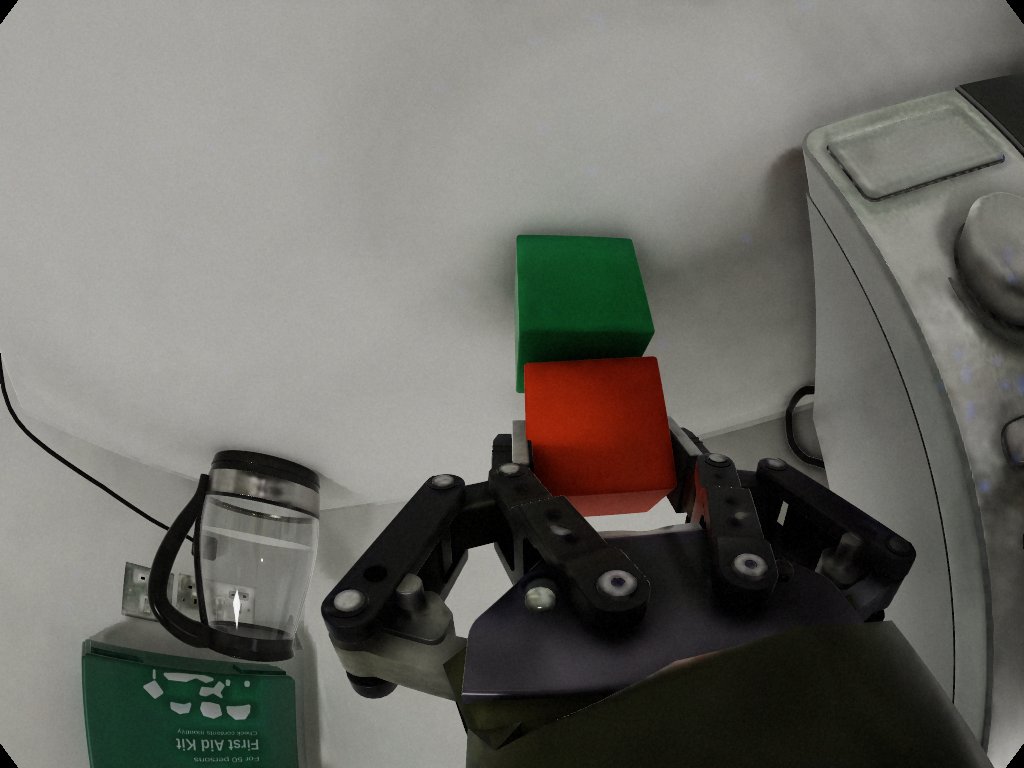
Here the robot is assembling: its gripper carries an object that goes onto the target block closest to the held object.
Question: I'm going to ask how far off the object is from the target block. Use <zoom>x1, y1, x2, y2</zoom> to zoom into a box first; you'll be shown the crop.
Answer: <zoom>400, 270, 710, 580</zoom>
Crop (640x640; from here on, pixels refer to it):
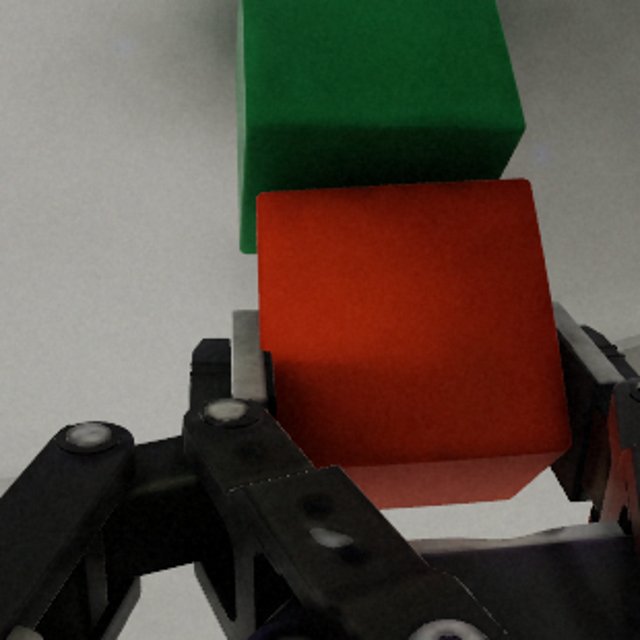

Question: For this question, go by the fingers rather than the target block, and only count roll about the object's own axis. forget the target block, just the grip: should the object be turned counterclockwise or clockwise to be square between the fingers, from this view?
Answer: clockwise

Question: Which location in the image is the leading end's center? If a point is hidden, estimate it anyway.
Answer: (387, 242)

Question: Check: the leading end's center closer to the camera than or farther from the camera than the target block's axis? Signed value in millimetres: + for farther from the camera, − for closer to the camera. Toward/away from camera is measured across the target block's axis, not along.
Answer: +10

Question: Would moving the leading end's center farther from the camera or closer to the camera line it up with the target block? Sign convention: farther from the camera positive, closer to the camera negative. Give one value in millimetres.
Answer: -10

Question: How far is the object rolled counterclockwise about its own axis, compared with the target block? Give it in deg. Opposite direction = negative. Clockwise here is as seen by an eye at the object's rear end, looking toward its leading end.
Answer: +7

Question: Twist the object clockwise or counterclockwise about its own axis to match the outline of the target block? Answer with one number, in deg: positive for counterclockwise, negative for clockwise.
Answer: -7

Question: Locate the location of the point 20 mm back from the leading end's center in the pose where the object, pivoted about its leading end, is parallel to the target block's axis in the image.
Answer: (396, 336)

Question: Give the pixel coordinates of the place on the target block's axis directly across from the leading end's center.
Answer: (372, 220)

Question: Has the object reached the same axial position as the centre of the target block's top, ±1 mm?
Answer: no

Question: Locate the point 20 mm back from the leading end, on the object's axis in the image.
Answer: (396, 336)

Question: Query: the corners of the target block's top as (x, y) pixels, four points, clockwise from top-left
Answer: (245, 125), (530, 128), (462, 255), (238, 257)

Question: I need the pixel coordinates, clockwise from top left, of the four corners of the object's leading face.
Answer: (254, 189), (531, 174), (488, 284), (272, 296)

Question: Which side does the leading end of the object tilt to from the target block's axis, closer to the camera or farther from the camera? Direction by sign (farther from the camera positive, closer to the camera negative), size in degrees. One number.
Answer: -1

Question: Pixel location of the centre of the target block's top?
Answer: (370, 199)

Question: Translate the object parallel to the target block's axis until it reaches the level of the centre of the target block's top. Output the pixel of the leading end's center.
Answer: (385, 222)

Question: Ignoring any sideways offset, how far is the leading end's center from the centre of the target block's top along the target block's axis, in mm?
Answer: 5 mm

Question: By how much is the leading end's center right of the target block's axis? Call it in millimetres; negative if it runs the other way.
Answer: +2

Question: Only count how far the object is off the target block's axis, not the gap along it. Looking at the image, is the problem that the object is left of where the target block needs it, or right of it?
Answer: It's right of it.

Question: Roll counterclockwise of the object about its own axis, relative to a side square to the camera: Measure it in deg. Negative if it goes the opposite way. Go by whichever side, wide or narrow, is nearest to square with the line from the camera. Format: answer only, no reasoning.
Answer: -6
